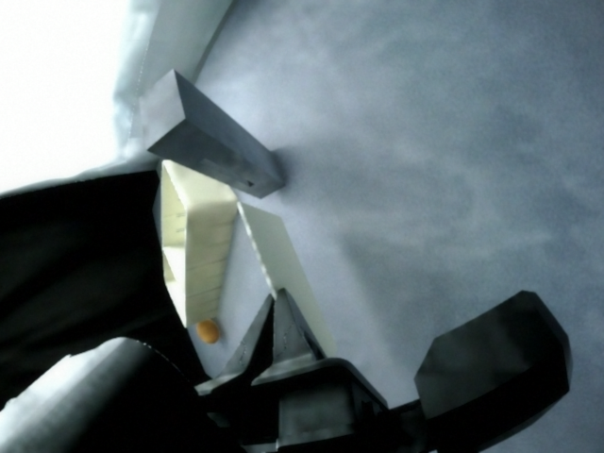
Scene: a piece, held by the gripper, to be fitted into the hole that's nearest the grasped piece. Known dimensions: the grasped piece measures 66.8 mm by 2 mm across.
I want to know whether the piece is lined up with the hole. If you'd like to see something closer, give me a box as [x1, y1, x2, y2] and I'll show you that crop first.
[80, 20, 400, 340]
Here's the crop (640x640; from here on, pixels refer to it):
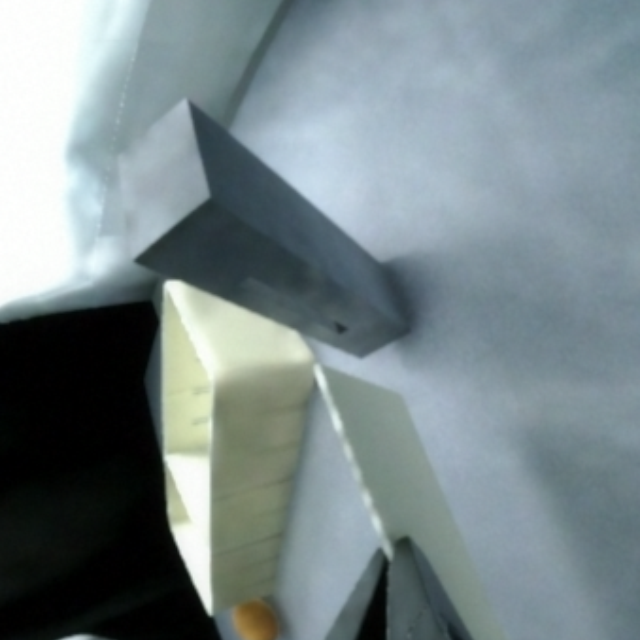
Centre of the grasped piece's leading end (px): [364, 381]
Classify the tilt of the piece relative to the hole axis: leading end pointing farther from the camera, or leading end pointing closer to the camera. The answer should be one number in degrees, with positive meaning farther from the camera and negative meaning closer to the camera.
0
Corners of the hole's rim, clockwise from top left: [237, 285], [249, 276], [349, 329], [339, 334]
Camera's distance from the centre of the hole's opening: 19.6 cm
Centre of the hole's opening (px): [301, 310]
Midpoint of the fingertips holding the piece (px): [401, 553]
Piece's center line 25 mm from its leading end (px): [391, 449]
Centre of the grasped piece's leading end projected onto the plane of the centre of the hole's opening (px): [330, 298]
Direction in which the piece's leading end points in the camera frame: [-0.39, -0.90, 0.20]
